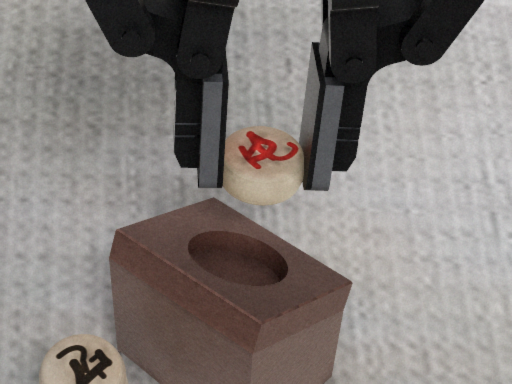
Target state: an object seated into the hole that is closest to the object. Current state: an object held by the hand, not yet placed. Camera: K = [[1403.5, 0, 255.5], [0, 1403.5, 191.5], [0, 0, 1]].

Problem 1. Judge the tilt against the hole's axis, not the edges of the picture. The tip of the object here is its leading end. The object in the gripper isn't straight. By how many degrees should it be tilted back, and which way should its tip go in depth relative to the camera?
18°, tip toward the camera
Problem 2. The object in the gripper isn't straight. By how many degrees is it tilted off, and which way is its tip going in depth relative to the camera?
18°, tip away from the camera
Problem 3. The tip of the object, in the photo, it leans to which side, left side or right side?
right
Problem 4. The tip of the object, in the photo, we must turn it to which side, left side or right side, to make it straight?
left
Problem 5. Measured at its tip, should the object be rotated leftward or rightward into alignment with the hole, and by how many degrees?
Leftward, 7°
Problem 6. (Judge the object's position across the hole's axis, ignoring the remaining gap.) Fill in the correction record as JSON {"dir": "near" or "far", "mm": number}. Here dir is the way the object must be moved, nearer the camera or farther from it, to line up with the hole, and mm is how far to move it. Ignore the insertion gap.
{"dir": "near", "mm": 2.9}
